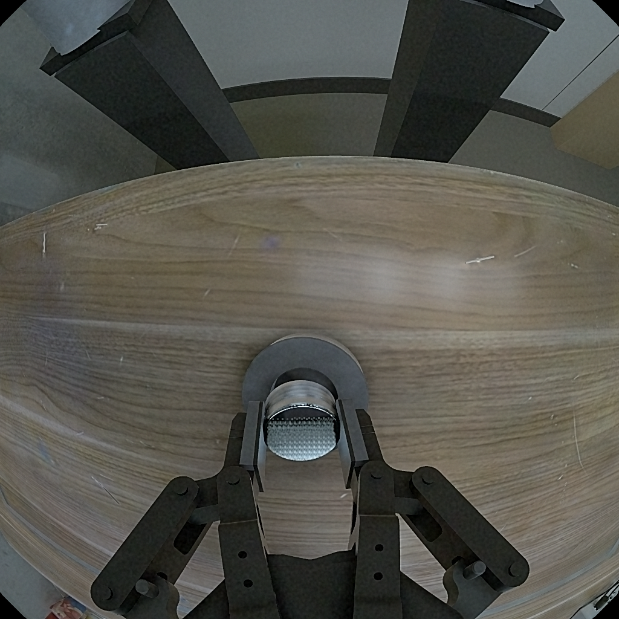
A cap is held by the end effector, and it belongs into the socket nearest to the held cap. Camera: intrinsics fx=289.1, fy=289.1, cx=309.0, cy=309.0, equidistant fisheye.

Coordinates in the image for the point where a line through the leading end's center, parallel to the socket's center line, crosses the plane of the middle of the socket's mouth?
(303, 401)
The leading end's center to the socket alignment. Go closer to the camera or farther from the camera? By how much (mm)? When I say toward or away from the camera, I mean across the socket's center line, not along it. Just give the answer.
0 mm
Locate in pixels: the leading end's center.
(300, 410)
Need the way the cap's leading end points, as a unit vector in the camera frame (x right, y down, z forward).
[-0.06, -0.31, 0.95]
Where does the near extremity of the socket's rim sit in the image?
(313, 369)
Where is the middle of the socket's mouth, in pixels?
(303, 400)
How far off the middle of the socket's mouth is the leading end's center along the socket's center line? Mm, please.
13 mm
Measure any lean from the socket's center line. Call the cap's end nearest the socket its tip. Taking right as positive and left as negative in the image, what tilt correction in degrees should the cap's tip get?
13°
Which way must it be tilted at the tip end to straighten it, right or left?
right
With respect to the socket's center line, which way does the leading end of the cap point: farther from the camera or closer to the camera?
Closer
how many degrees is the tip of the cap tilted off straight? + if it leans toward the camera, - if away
+13°
